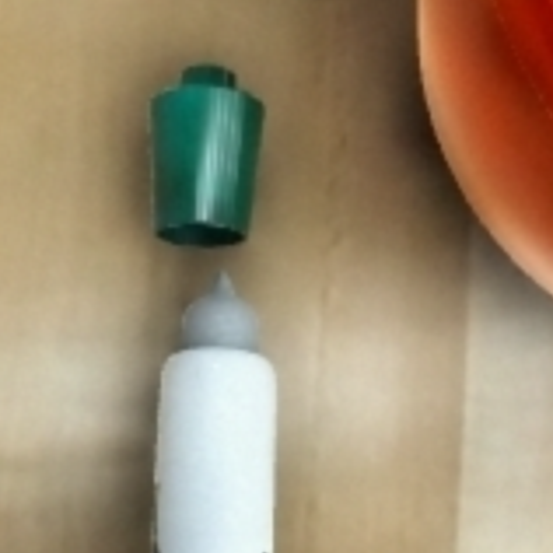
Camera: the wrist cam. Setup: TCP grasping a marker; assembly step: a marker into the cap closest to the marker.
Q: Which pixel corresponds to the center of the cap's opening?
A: (201, 236)
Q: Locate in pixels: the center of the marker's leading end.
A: (222, 272)
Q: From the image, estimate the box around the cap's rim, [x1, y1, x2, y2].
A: [157, 225, 245, 246]
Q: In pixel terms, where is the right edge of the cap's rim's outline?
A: (245, 238)
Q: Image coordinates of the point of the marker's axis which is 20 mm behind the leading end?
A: (217, 394)
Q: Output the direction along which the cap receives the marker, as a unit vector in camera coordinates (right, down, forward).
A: [0.04, -0.95, 0.30]
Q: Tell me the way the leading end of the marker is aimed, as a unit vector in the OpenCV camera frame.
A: [0.04, -0.90, 0.44]
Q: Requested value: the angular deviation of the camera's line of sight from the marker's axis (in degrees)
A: 68
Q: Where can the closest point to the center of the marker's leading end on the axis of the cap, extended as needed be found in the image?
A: (199, 271)
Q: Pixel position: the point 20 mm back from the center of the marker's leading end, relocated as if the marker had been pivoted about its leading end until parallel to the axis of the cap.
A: (217, 398)
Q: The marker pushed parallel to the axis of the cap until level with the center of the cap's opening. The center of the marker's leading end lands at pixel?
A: (223, 237)
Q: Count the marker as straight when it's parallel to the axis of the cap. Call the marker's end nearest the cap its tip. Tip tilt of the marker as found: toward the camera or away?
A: As found, the tip is tilted 9° away from the camera.
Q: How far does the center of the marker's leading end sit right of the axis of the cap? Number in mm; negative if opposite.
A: 3.5
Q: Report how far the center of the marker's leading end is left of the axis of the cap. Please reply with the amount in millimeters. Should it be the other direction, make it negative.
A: -3.5
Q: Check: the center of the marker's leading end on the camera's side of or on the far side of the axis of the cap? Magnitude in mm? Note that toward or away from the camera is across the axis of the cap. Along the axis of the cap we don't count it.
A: Unclear from this view: somewhere between 2.0 mm to the camera's side and 8.0 mm to the far side. A closer look or another angle would help.
